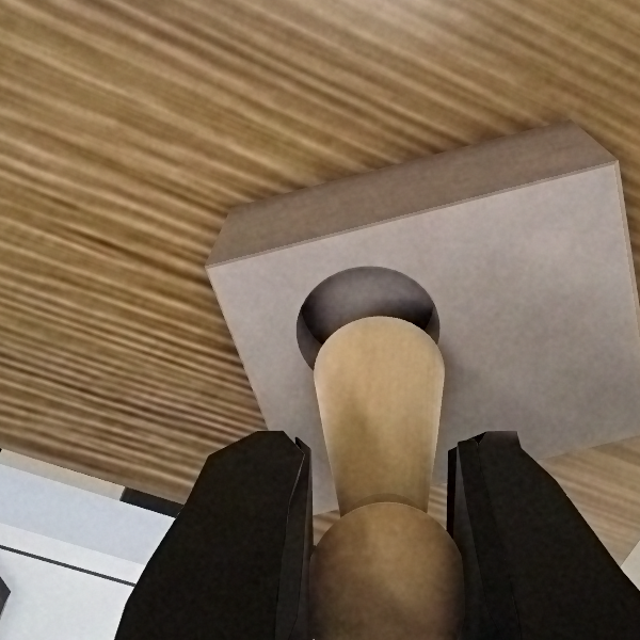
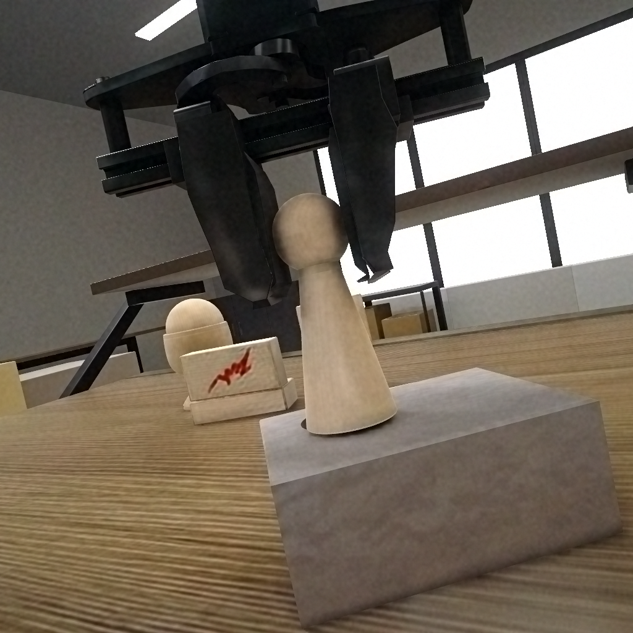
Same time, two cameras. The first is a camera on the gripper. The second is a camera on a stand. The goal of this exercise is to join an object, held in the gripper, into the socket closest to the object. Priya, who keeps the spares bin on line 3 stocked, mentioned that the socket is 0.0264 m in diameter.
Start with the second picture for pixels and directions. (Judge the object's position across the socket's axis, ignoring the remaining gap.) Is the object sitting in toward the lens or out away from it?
in
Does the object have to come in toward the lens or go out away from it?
out
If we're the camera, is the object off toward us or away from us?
toward us
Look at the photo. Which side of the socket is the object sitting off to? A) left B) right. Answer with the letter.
B
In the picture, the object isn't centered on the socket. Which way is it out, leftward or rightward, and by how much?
Rightward, 1 mm
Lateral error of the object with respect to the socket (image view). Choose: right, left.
Right
